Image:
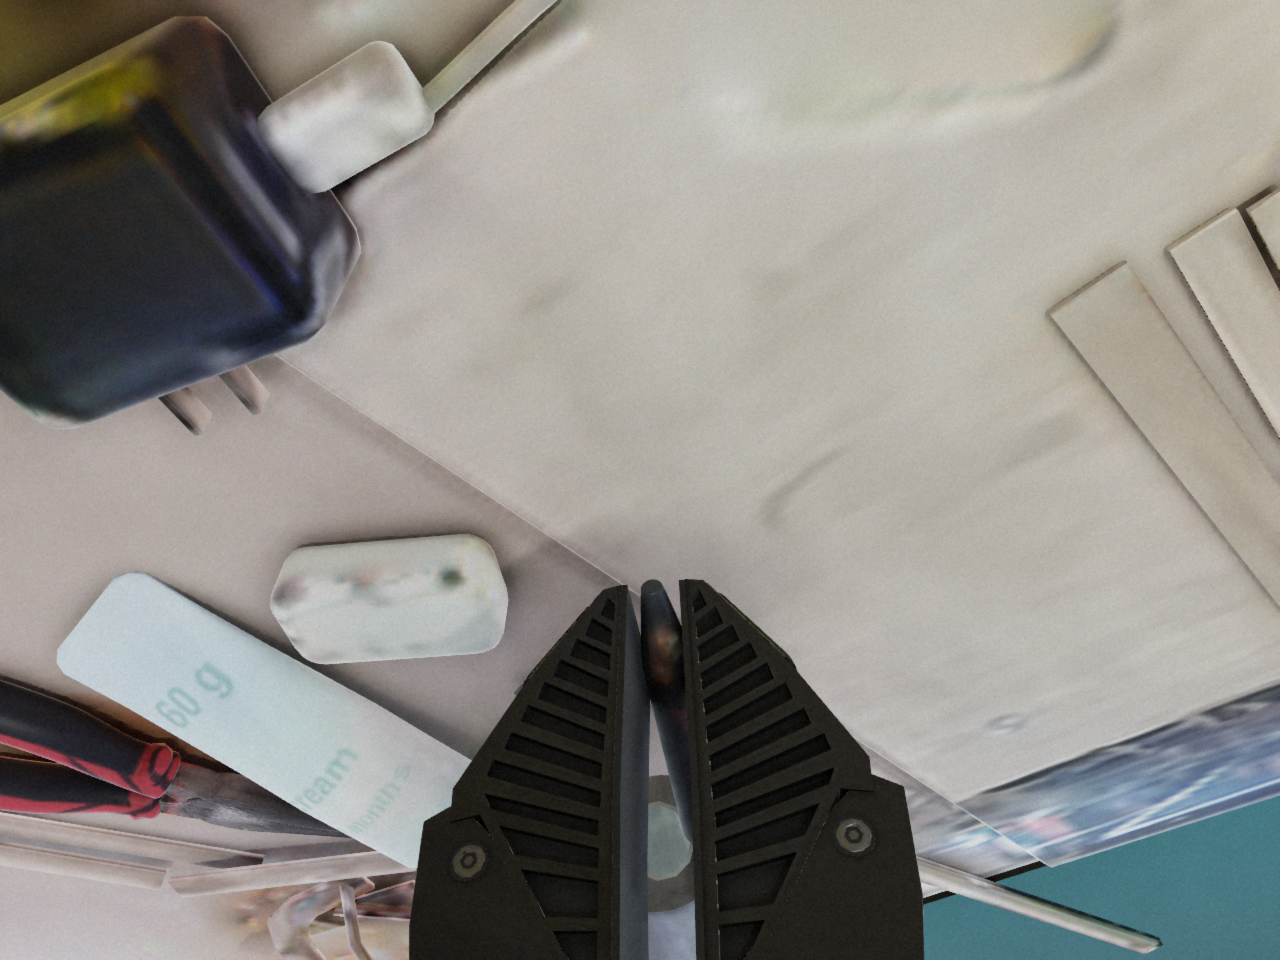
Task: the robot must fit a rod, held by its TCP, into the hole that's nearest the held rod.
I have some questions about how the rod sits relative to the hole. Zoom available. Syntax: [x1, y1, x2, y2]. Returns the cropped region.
[610, 700, 840, 930]
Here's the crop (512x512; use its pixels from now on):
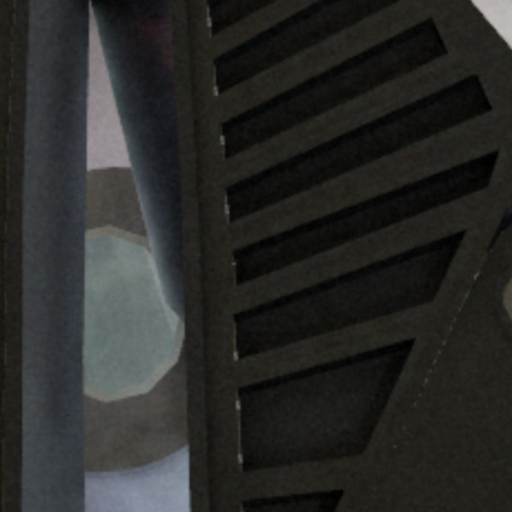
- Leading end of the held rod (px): (210, 286)
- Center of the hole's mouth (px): (107, 310)
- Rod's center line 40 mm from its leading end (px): (156, 40)
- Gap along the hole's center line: 2.2 mm
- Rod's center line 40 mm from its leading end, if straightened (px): (152, 76)
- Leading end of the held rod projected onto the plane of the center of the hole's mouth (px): (213, 296)
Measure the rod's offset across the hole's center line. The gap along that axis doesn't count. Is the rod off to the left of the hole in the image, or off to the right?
It's off to the right.
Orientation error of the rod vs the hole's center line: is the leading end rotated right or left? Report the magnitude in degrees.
Left, 2 deg
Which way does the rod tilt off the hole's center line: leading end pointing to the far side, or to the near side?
Near side
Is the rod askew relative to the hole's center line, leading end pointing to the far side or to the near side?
Near side
